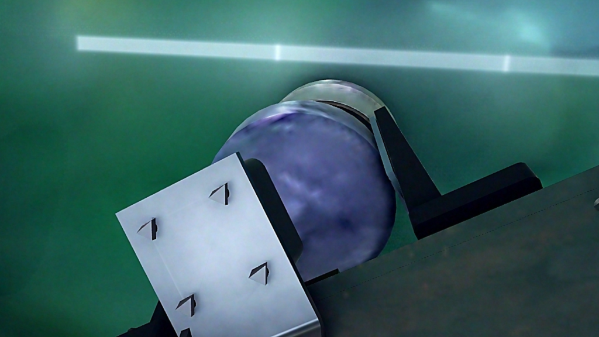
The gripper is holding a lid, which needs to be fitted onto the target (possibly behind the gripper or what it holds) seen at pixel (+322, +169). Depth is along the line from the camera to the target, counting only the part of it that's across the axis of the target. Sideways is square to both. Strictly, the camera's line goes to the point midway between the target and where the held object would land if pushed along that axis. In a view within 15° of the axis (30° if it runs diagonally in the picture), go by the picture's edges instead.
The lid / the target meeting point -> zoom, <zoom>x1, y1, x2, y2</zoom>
<zoom>200, 0, 470, 270</zoom>
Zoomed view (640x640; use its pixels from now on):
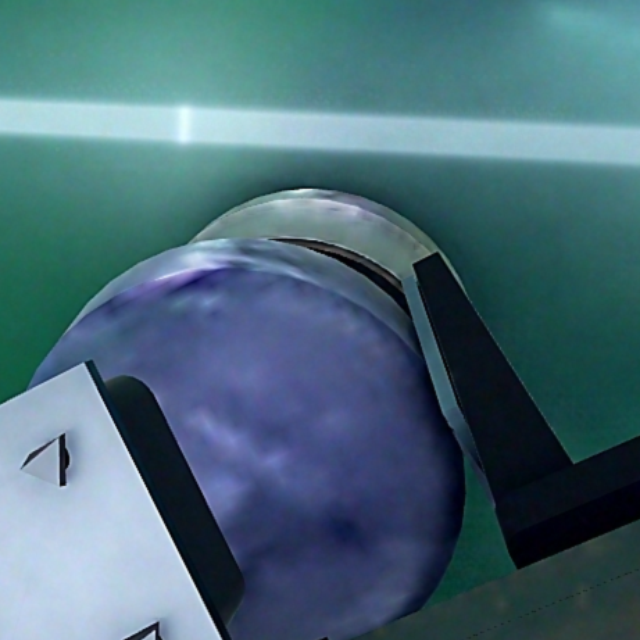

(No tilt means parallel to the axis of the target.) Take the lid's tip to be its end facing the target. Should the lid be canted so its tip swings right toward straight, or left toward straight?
Right

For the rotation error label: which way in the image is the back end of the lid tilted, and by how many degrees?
Right, 6°
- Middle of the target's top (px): (289, 402)
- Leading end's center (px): (243, 441)
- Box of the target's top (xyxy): [121, 229, 467, 559]
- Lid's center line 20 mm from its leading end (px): (232, 497)
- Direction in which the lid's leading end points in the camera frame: [0.08, -0.34, 0.94]
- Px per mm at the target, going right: 6.0
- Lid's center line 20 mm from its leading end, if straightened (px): (217, 494)
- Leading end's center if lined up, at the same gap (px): (269, 449)
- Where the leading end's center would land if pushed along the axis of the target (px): (267, 394)
